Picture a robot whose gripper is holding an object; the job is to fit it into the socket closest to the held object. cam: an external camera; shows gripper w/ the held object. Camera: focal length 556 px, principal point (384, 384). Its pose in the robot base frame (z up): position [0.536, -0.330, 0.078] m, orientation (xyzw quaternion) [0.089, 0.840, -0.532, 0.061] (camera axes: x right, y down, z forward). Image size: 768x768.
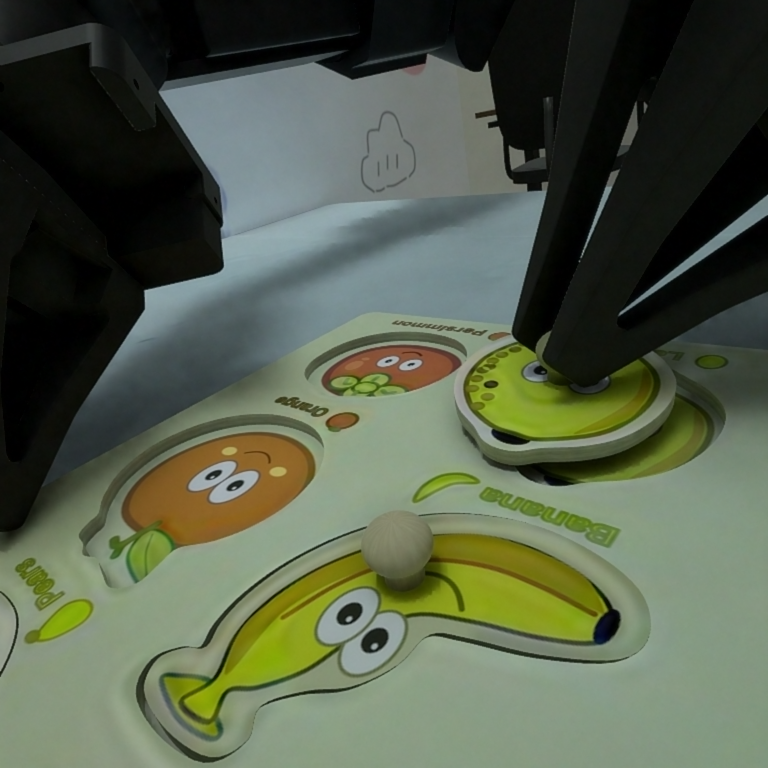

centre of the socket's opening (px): (598, 412)
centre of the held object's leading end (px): (558, 391)
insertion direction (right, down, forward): [0.20, 0.88, 0.43]
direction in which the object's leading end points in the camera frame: [0.15, 0.84, 0.52]
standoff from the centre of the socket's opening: 3.8 mm
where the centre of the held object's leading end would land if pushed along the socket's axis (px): (559, 404)
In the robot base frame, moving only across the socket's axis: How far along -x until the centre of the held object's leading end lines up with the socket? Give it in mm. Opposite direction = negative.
6.5
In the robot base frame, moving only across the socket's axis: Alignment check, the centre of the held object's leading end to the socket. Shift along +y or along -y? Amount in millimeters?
6.9 mm +y
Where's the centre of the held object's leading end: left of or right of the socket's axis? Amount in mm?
8.5 mm left
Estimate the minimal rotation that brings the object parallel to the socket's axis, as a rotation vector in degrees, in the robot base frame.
[6, 2, 0]
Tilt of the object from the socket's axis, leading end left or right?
left
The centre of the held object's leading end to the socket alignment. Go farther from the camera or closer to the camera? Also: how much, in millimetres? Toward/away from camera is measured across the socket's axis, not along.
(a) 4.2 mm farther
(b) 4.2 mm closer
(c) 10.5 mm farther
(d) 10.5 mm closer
b
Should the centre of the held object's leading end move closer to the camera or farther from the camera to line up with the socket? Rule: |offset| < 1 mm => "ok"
closer
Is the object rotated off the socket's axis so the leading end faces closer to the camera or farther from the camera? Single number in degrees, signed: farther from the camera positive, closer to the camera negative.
5
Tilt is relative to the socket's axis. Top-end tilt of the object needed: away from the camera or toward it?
The top end needs tilting 5° away from the camera.
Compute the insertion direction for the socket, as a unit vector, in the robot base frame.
[0.00, 0.00, -1.00]
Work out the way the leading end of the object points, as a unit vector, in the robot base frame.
[0.03, -0.11, -0.99]
